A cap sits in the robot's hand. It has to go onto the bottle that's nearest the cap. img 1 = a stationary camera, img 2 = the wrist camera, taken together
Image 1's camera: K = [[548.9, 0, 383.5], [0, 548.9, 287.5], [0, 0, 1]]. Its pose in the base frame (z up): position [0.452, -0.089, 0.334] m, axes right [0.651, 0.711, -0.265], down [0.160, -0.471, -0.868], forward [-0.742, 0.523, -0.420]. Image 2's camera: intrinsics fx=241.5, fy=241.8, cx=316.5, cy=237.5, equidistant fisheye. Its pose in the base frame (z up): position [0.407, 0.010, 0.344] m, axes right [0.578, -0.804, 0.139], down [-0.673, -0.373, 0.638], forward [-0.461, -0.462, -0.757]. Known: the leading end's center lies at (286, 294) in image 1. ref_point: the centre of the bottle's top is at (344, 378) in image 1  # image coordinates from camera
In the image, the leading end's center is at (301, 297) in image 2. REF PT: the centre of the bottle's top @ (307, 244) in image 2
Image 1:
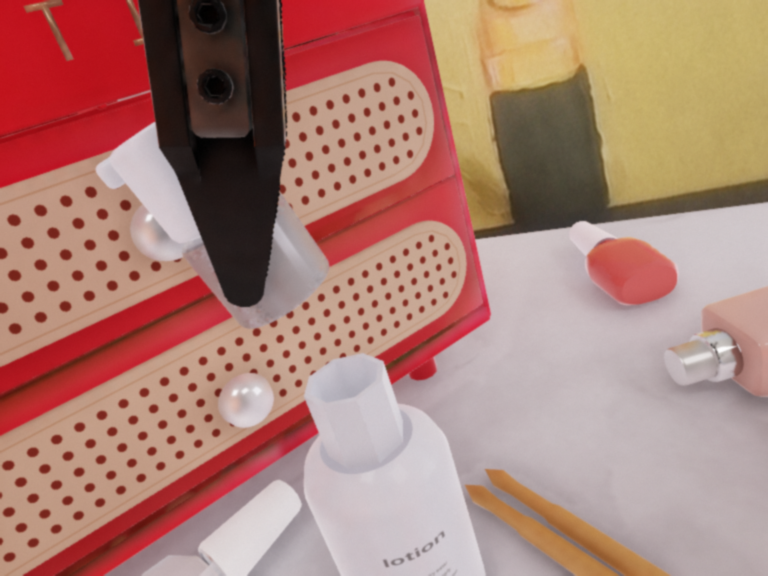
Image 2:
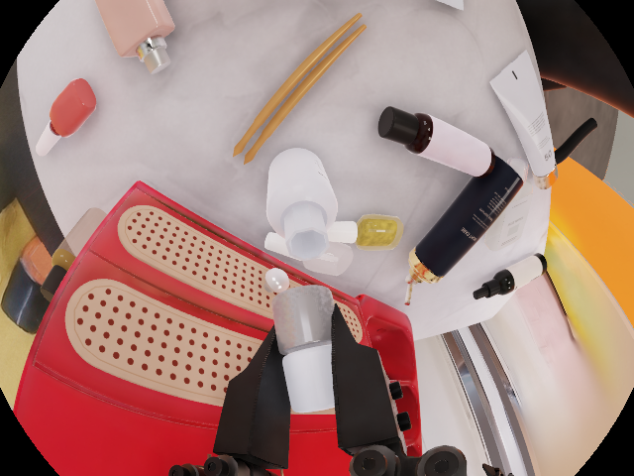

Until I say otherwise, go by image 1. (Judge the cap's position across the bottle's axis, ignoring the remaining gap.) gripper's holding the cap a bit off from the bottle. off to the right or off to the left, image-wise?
to the left
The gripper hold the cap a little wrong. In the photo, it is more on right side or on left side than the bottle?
Left side
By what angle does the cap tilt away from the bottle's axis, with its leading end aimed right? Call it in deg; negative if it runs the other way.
15
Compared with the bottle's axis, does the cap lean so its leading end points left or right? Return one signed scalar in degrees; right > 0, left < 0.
15
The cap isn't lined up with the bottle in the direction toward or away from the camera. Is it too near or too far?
Too far
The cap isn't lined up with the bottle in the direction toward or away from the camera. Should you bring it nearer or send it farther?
Nearer
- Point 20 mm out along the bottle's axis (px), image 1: (317, 305)
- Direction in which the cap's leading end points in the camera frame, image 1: [0.51, 0.76, 0.40]
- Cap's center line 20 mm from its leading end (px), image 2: (311, 344)
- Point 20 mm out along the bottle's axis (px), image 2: (313, 278)
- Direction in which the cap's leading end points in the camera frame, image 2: [-0.21, -0.80, 0.56]
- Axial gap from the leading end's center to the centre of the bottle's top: 21.4 mm
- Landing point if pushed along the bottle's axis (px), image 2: (296, 260)
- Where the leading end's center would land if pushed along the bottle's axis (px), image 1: (315, 368)
